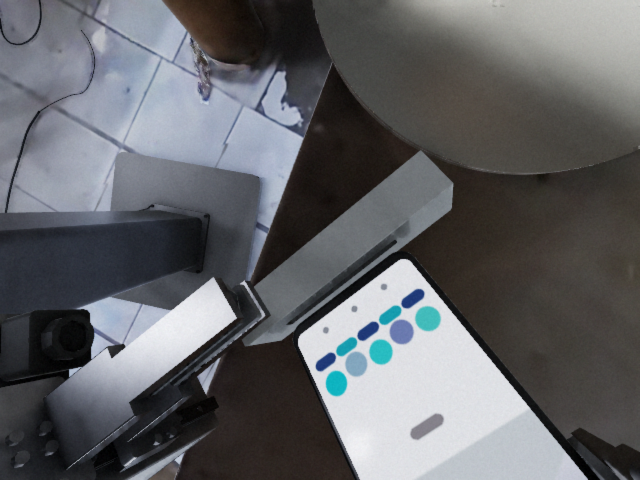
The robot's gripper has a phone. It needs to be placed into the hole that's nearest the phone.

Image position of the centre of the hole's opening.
(340, 284)

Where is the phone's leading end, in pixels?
(346, 291)

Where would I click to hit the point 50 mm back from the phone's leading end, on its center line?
(400, 379)

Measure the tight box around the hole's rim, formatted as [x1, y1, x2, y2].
[286, 239, 396, 324]

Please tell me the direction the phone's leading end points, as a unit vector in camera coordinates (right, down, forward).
[-0.44, -0.69, 0.57]

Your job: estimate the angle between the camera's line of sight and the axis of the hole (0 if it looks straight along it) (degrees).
77 deg

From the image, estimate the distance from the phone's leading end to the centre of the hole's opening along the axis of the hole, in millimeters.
7.3 mm

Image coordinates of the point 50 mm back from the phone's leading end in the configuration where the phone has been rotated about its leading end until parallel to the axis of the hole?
(406, 376)

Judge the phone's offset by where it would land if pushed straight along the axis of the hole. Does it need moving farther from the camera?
Yes.

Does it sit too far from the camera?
No.

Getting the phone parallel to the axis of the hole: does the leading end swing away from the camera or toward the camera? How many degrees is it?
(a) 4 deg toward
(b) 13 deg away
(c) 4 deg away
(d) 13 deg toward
d

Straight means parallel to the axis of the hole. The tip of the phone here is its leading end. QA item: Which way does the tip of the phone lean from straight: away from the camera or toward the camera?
The tip leans 13° away from the camera.

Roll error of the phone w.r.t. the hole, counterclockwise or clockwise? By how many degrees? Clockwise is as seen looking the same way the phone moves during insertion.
0 deg

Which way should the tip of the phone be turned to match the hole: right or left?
Left

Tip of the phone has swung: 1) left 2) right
2

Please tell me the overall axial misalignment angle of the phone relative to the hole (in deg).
13 deg
